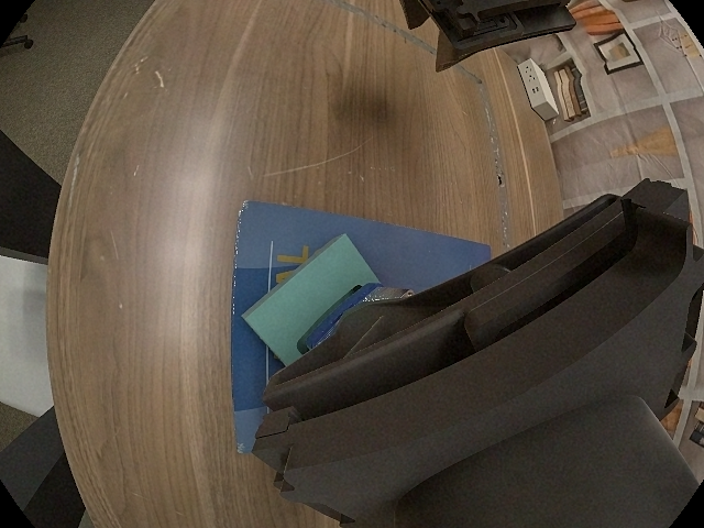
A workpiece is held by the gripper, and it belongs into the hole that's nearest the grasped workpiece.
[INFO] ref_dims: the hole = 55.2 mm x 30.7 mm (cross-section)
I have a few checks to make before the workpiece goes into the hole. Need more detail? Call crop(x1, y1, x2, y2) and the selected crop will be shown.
crop(270, 240, 440, 410)
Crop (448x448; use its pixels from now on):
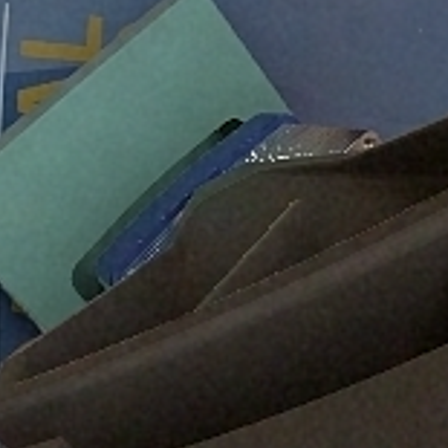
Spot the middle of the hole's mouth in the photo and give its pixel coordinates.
[191, 236]
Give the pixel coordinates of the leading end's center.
[209, 224]
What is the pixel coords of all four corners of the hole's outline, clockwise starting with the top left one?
[58, 272], [234, 106], [304, 202], [147, 368]
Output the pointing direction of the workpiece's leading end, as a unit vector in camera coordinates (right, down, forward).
[-0.45, 0.02, 0.89]
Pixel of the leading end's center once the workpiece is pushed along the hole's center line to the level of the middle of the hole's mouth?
[190, 220]
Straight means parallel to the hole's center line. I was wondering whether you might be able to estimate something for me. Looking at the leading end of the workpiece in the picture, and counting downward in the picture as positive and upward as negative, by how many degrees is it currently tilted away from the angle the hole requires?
-4.0°
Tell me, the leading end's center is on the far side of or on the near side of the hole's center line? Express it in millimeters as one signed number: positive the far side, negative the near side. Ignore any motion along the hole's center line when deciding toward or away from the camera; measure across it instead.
-1.1
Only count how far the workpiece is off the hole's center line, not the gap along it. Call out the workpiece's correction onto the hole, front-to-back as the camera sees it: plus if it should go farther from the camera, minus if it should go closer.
+1.1 mm
